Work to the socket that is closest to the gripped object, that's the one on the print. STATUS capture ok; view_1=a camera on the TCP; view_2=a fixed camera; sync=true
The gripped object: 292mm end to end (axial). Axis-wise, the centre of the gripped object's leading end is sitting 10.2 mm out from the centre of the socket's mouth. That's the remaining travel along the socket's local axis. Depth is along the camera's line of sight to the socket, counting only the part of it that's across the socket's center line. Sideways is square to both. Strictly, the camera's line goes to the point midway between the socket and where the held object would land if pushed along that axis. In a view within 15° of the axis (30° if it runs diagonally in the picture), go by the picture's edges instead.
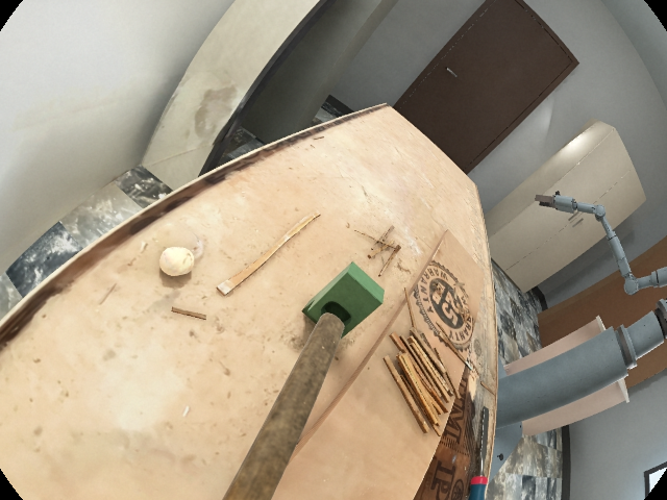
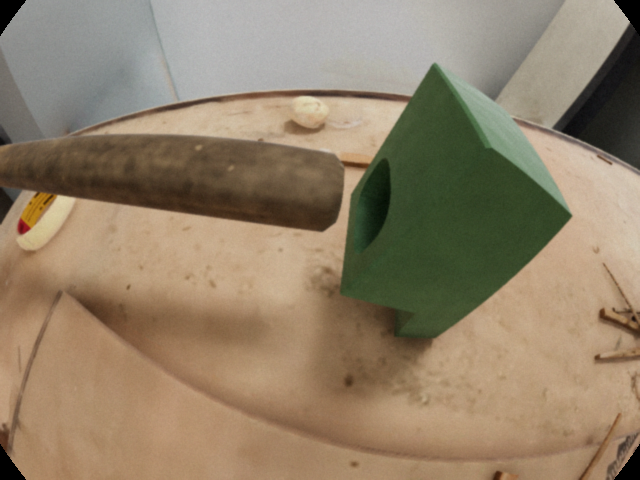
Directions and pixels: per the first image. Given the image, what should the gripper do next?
Swing the gripped object's rear end 11° to the near side, pivoting on its leading end. Then slide it straight in.
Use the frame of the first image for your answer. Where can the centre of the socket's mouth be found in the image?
[335, 315]
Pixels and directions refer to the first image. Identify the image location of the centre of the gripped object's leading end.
[333, 320]
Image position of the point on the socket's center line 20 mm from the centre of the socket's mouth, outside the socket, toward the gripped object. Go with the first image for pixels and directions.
[331, 325]
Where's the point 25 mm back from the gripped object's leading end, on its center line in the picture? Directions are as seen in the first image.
[325, 338]
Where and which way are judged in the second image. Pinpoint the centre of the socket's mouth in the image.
[370, 204]
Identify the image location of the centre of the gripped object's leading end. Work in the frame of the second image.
[339, 193]
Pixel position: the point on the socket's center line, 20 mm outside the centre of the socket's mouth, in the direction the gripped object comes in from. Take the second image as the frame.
[308, 182]
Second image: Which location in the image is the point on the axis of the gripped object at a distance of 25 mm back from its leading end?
[256, 180]
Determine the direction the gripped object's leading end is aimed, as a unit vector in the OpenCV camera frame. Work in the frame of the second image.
[0.99, 0.15, 0.07]
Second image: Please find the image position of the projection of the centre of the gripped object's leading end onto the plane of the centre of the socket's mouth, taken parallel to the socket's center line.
[370, 204]
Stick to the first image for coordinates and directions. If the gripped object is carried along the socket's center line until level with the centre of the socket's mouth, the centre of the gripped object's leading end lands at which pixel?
[335, 315]
